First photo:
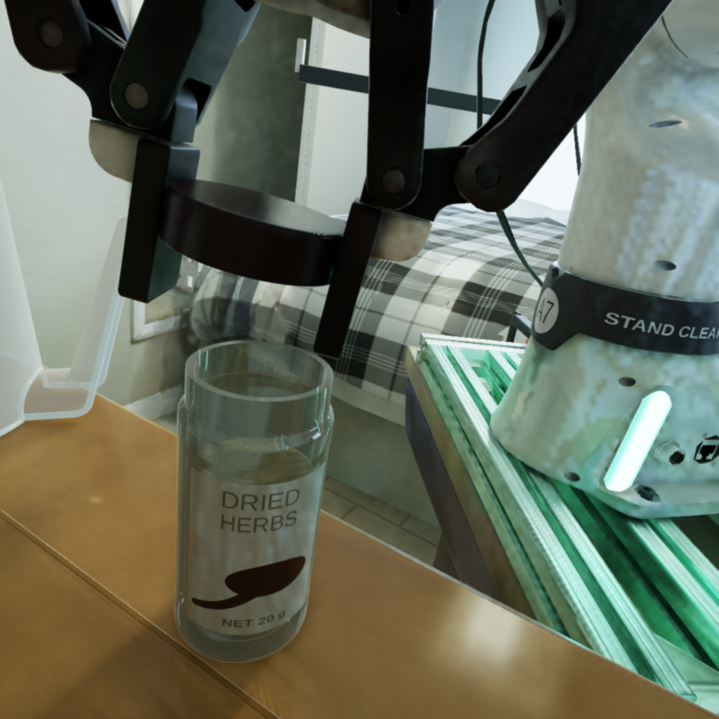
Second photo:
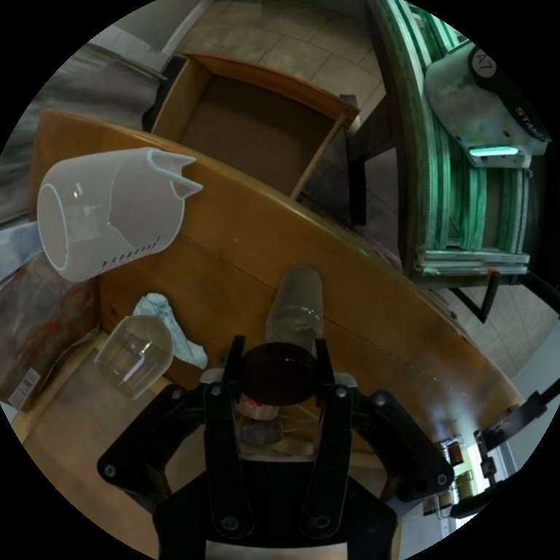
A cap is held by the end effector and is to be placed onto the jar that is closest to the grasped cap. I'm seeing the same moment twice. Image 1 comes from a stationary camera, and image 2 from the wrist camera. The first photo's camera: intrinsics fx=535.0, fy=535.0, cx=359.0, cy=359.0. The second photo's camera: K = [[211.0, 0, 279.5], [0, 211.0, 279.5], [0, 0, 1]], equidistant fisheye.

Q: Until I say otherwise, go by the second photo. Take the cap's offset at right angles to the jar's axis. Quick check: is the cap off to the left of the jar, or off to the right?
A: It's off to the left.
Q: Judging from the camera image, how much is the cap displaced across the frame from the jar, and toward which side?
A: 5.0 mm toward the left
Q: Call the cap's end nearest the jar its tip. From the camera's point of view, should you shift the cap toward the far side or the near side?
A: The far side
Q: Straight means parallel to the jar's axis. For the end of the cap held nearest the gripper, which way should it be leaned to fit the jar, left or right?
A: left
